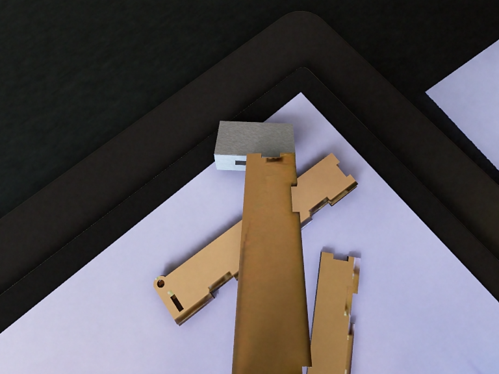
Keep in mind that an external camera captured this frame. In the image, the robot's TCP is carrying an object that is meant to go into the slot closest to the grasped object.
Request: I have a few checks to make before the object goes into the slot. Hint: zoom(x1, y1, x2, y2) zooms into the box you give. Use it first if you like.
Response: zoom(160, 104, 430, 374)
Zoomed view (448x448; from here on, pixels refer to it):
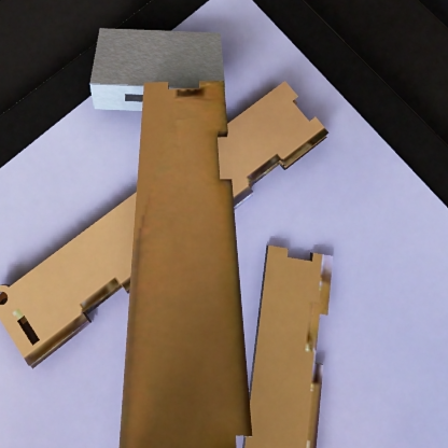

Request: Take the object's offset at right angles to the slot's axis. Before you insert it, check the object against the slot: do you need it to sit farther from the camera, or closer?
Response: Farther

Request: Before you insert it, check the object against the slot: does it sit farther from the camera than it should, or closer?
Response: Closer

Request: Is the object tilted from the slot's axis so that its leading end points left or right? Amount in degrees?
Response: 0°

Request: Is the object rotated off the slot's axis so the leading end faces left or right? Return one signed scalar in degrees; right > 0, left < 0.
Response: 0

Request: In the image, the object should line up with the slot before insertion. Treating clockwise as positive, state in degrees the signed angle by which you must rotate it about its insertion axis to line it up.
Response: +6°
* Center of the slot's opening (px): (162, 99)
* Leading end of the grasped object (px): (183, 84)
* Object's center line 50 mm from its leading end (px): (184, 229)
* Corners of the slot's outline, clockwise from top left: (124, 93), (201, 96), (200, 104), (125, 101)
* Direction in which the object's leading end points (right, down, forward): [0.05, -0.82, 0.58]
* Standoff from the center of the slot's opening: 3 mm
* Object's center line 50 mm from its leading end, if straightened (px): (185, 226)
